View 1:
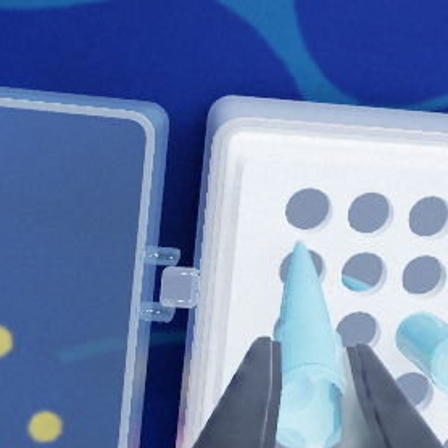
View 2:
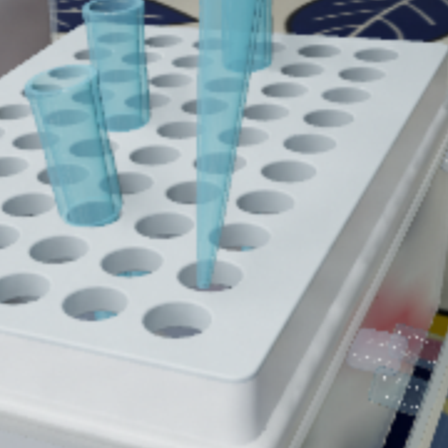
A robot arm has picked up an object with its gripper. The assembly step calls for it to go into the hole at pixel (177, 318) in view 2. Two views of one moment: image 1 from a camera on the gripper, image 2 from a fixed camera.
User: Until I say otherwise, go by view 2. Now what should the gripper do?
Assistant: Tilt the object's rear end 6° left, pivoting on its leading end. Shift the object 3.2 mm left and 4.4 mm toward the camera. Then slide it straight in.
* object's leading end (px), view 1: x=299, y=244
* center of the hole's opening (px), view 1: x=308, y=211
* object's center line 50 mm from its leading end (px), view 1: x=305, y=344
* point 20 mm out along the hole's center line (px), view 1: x=325, y=238
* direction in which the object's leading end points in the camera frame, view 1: [-0.14, -0.12, 0.98]
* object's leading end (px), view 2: x=203, y=285
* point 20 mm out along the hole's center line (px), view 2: x=170, y=157
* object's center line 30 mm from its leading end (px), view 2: x=228, y=32
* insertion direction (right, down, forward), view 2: [0.09, 0.84, 0.54]
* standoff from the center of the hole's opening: 1.6 mm
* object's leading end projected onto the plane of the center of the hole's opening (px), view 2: x=204, y=296
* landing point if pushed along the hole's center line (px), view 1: x=298, y=242
